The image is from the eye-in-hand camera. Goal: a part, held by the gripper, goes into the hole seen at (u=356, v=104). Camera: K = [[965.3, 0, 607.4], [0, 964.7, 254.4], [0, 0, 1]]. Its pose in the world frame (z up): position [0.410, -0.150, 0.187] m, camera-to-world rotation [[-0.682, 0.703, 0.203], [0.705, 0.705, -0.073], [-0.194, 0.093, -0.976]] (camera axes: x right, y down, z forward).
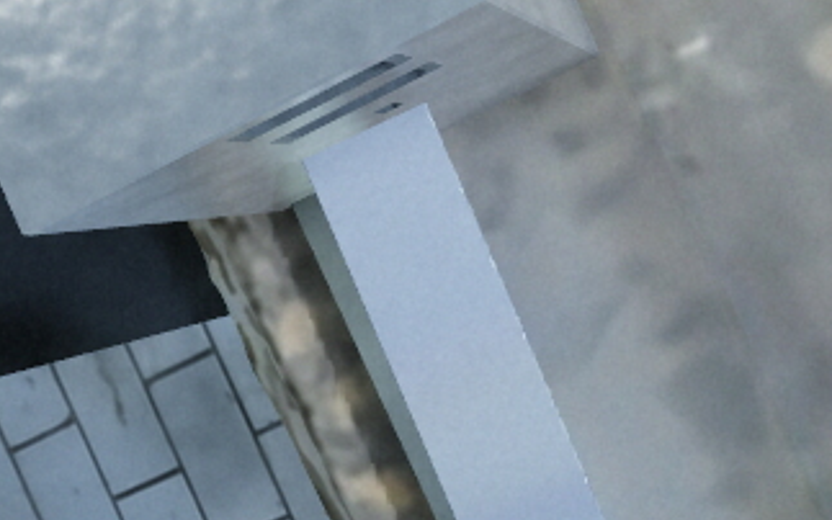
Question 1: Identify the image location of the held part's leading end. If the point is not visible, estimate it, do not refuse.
(363, 132)

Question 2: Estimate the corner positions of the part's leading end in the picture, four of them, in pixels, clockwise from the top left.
(302, 159), (423, 103), (425, 104), (305, 159)

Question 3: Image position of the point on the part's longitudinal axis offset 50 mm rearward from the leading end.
(502, 455)

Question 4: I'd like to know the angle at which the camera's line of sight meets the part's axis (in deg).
78°

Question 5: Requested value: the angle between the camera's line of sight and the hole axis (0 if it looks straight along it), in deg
77°

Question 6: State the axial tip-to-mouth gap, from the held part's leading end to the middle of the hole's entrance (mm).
5.6 mm

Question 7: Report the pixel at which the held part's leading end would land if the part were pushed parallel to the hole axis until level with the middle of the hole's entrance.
(347, 95)

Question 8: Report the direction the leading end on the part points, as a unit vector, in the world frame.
[-0.38, -0.93, -0.01]

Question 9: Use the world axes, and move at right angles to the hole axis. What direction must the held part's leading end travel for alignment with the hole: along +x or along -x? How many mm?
+x, 1.9 mm

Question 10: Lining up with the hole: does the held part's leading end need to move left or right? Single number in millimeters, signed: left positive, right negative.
-0.6

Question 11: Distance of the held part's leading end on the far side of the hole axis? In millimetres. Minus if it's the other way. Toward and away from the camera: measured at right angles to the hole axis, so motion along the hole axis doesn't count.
-6.8

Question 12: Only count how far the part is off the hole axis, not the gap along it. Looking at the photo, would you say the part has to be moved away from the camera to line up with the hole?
Yes

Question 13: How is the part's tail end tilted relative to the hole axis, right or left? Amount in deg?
Left, 1°

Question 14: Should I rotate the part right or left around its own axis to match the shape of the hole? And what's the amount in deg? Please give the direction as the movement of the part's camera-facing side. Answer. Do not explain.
Left, 6°

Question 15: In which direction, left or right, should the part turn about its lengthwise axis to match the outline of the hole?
Left
